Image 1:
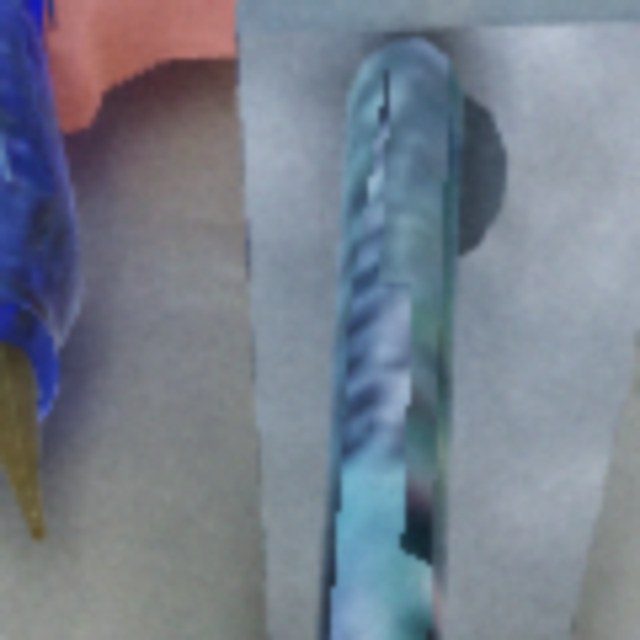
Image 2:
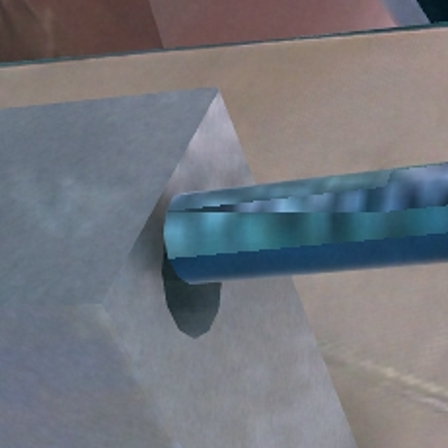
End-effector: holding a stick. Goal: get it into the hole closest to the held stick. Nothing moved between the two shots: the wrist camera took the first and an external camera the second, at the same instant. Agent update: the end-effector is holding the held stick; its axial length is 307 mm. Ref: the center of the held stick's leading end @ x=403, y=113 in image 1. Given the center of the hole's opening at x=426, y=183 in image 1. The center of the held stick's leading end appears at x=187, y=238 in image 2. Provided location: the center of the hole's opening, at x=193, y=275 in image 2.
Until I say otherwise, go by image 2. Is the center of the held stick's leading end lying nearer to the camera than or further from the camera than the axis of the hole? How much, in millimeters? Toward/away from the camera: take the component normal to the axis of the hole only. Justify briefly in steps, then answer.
Image 2: leading end at x=187, y=238, hole at x=193, y=275
Image 1: leading end at x=403, y=113, hole at x=426, y=183
Let g be the gap along the axis, d the offset away from image 2's camera, and s the offset downward in image 2
s ≈ -4.3 mm
In image 2 it looks -0.5 mm out along the axis: 0.89 g + 0.46 d + 0.01 s = -0.5
In image 1 it looks -2.3 mm across the axis (right is positive): 0.76 d - 0.65 s = -2.3
Solving: g = 3.0 mm, d = -6.7 mm
Answer: 6.7 mm nearer
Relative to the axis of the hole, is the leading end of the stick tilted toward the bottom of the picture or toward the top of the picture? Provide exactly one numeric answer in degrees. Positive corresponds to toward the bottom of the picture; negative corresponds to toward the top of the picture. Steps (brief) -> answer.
Leading end at x=187, y=238
20 mm back along its center line: x=351, y=222
If it were straight, that would be at x=353, y=229
The difference has a component of 7.3 px toward the top of the picture
At about 9.36 px/mm, that's 7.3 / 9.36 = 0.8 mm
Its tail end leans asin(0.8 / 20) = 2° that way, so its leading end points toward the bottom of the picture
Answer: 2
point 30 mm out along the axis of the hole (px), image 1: x=411, y=461
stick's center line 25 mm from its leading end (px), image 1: x=393, y=344
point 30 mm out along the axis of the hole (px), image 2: x=434, y=264
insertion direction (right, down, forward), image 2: [-0.95, 0.02, 0.31]
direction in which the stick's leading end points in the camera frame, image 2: [-0.94, 0.06, 0.33]
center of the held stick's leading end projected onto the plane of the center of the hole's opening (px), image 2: x=163, y=239
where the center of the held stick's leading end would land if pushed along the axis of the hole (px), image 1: x=405, y=85
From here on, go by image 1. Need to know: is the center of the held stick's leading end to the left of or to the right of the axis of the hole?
left
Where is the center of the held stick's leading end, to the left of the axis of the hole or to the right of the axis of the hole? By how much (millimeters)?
2.4 mm left
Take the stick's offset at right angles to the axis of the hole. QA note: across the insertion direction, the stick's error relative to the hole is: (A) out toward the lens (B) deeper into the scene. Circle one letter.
A
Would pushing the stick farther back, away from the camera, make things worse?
No
